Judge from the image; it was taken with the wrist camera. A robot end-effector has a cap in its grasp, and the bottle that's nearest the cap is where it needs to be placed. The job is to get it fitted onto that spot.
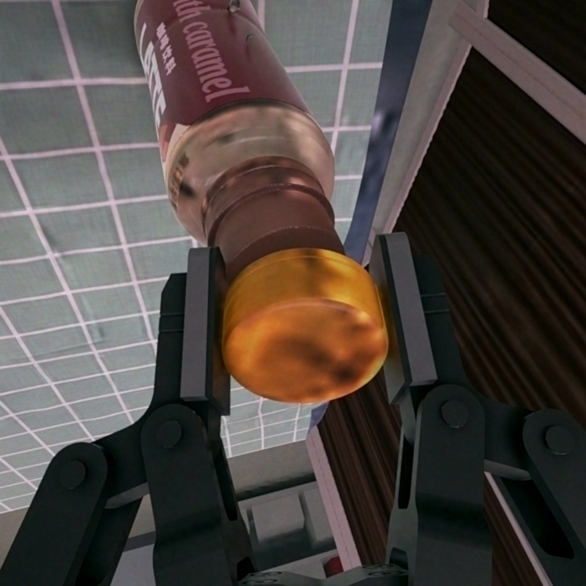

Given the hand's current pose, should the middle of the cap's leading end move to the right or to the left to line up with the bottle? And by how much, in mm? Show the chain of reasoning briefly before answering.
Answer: Leading end at (302, 309), bottle at (286, 274)
Gap along the axis ≈ 12.7 mm
Pushed straight on, it lands at (289, 273)
Its miss has a component of 2.6 px to the right
Scale that way ≈ 3.64 px/mm
Offset = 2.6 / 3.64 = 0.7 mm
=> 0.7 mm left
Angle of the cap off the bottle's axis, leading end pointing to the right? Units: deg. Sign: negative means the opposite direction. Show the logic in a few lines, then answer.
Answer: Leading end at (302, 309)
10 mm back along its center line: (304, 337)
If it were straight, that would be at (313, 340)
The difference has a component of 7.7 px to the left
At about 4.1 px/mm, that's 7.7 / 4.1 = 1.9 mm
Its back end leans asin(1.9 / 10) = 11° that way, so its leading end points to the right
=> 11
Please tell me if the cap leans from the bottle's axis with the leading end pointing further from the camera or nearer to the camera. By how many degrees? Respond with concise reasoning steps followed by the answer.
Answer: Leading end at (302, 309)
10 mm back along its center line: (304, 337)
If it were straight, that would be at (313, 340)
The difference has a component of 4.2 px nearer to the camera
At about 2.13 px/mm, that's 4.2 / 2.13 = 2.0 mm
Its back end leans asin(2.0 / 10) = 12° that way, so its leading end points further from the camera
=> 12 deg further
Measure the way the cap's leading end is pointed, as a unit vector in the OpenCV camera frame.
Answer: [-0.04, -0.67, 0.74]
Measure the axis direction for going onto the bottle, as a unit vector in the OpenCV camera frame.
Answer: [-0.27, -0.75, 0.60]
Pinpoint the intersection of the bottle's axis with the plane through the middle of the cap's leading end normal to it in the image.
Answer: (299, 310)
